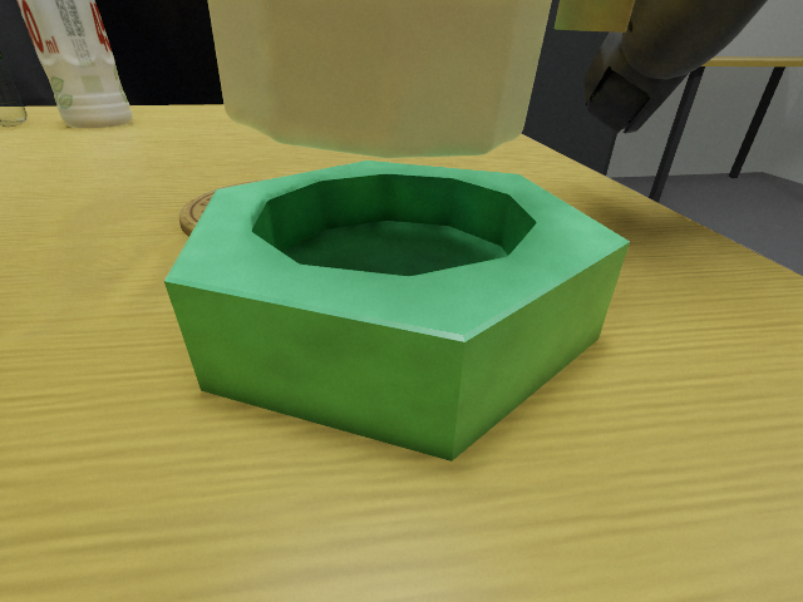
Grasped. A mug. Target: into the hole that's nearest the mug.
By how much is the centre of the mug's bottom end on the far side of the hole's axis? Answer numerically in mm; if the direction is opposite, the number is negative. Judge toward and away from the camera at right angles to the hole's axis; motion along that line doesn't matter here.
+5

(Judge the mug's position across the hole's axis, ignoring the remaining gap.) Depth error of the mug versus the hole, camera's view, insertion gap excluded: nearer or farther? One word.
farther

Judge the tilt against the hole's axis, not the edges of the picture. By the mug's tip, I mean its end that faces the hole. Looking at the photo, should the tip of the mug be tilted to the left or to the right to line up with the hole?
To the right.

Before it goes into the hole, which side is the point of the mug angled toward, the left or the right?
It's angled toward the left.

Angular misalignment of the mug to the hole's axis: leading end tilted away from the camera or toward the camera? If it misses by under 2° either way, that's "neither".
neither

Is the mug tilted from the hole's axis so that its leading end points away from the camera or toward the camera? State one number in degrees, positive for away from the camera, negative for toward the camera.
+2

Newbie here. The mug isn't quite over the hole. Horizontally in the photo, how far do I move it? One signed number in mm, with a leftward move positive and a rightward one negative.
-5 mm
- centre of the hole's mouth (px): (394, 210)
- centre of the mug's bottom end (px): (377, 124)
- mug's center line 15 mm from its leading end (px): (380, 66)
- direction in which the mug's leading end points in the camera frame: [-0.08, 0.83, 0.55]
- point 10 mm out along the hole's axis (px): (394, 179)
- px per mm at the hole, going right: 3.1
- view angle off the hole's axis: 70°
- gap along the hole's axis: 25 mm
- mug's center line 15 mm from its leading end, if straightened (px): (376, 66)
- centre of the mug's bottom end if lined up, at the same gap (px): (394, 126)
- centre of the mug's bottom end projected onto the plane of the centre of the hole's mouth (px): (379, 206)
